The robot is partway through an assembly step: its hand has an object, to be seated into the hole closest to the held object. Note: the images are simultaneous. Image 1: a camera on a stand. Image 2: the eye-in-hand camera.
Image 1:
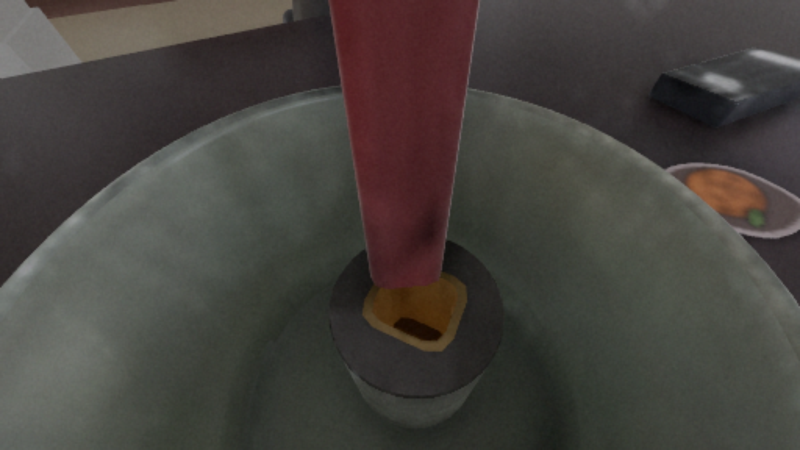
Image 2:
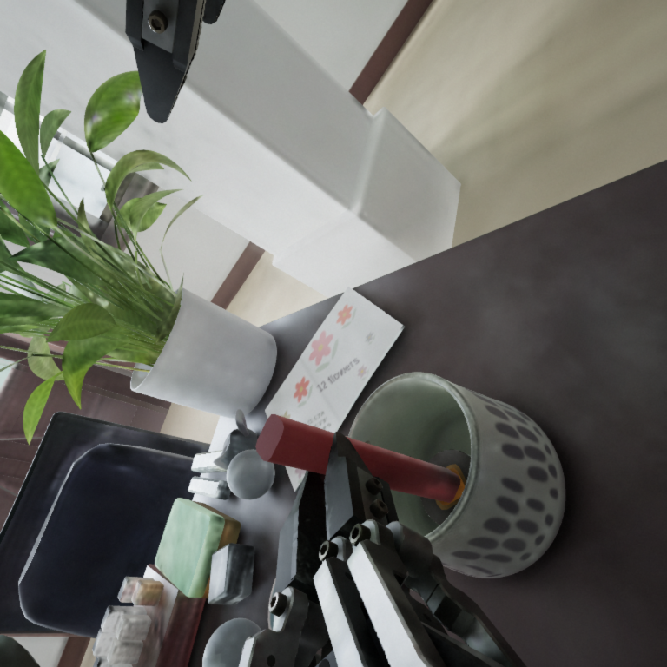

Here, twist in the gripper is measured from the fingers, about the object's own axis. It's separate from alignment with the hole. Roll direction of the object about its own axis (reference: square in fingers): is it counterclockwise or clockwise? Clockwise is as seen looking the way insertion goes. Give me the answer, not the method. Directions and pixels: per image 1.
counterclockwise

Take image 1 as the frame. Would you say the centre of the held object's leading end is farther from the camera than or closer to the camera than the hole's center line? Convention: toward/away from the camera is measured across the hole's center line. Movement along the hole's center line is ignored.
farther

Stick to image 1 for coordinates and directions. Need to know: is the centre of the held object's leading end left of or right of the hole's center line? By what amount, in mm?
left, 3 mm

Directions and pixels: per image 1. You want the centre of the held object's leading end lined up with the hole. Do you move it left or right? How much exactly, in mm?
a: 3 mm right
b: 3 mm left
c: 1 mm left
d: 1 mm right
a

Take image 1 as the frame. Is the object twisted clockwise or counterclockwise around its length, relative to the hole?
counterclockwise

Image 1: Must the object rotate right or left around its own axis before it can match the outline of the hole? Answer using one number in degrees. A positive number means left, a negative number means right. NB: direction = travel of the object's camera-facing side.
31

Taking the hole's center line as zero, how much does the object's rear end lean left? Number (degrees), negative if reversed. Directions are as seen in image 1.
0

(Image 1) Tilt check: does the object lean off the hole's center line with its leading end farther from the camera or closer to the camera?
closer
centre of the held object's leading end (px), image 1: (404, 261)
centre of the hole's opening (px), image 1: (415, 300)
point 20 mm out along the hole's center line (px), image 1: (416, 254)
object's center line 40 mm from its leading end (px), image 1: (403, 91)
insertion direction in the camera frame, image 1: [0.03, 0.65, 0.76]
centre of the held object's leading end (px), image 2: (446, 485)
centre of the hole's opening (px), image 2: (448, 486)
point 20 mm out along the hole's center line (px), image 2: (427, 479)
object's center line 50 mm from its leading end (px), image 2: (389, 469)
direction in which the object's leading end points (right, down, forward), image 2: [0.73, 0.37, 0.57]
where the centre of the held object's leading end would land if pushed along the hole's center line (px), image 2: (457, 488)
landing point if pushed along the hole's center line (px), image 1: (405, 282)
